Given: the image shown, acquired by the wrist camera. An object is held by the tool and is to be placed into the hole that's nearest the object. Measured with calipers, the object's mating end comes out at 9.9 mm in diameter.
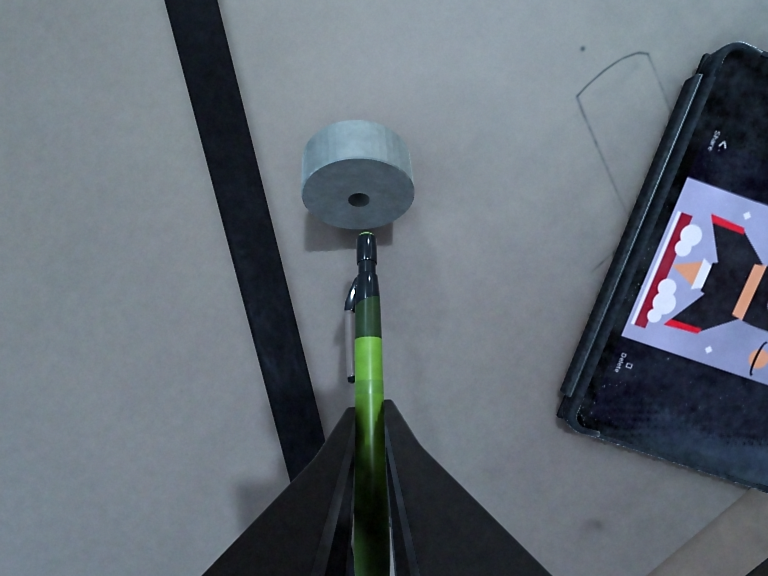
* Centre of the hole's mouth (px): (359, 200)
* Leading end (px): (366, 235)
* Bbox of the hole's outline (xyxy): [348, 193, 370, 206]
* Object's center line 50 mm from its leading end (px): (368, 335)
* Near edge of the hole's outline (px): (358, 193)
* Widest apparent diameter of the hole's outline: 22 px
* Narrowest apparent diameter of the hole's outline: 14 px
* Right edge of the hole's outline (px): (370, 199)
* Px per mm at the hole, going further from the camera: 1.2
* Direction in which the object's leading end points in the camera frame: [-0.04, -0.91, 0.41]
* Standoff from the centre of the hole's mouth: 19.4 mm
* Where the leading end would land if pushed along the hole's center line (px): (364, 202)
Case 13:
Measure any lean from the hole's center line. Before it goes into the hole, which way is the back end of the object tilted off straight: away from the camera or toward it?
The back end is tilted 4° toward the camera.
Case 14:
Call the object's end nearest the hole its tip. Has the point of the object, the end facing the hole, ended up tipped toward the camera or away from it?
Away from it
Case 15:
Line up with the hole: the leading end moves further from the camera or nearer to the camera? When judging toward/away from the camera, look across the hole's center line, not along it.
Nearer
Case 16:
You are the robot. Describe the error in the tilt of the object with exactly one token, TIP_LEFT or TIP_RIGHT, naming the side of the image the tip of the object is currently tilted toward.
TIP_RIGHT
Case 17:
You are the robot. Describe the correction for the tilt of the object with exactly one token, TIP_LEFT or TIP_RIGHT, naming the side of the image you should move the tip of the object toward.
TIP_LEFT
